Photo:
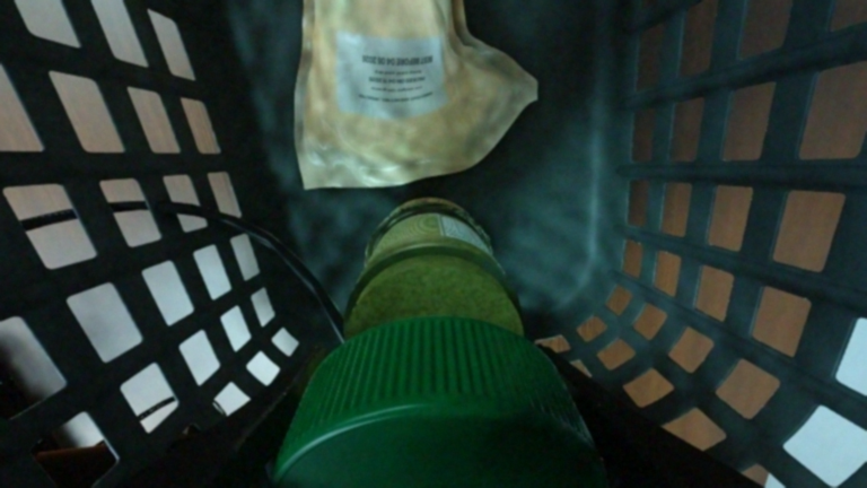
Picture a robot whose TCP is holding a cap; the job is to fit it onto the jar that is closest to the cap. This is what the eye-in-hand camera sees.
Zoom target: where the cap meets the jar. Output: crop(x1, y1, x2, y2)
crop(220, 108, 600, 488)
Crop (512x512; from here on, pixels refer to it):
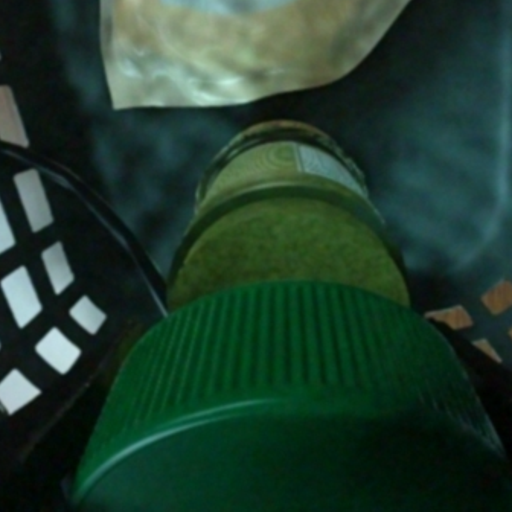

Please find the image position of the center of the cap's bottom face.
[291, 418]

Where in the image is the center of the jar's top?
[289, 327]

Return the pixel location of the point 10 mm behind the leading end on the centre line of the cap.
[293, 477]

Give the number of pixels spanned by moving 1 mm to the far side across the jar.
3.5

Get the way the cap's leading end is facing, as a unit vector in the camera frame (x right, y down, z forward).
[-0.02, -0.39, 0.92]

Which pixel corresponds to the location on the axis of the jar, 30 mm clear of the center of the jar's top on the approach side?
[293, 448]

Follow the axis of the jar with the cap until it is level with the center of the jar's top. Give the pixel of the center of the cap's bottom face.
[289, 342]

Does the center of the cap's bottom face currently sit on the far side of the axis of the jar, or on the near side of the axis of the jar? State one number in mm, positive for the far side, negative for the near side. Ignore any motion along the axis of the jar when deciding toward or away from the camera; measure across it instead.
4.5

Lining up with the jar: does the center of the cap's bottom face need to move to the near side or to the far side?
Near side

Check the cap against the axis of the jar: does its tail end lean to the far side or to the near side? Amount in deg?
Far side, 6°

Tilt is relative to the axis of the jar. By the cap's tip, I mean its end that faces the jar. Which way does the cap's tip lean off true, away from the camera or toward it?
Toward
